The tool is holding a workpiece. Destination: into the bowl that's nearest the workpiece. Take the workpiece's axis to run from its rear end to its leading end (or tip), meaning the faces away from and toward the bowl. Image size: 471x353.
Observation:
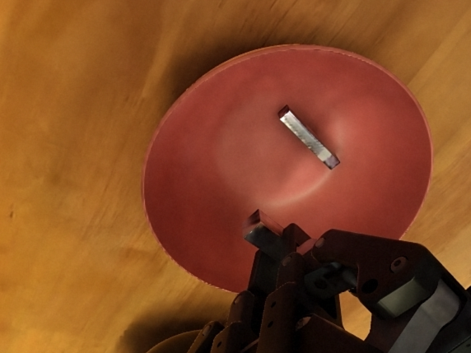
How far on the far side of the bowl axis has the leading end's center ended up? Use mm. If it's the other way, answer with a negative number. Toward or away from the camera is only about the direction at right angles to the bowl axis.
+15
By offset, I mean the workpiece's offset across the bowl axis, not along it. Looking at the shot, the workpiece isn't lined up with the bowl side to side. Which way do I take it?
Right
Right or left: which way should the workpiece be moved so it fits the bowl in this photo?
right
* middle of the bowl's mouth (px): (293, 198)
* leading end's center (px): (286, 243)
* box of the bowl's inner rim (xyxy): [144, 50, 430, 296]
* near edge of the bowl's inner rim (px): (253, 57)
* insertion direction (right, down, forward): [-0.15, -0.53, 0.84]
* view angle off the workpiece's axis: 42.7°
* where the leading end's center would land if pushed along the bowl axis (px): (280, 222)
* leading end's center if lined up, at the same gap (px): (300, 217)
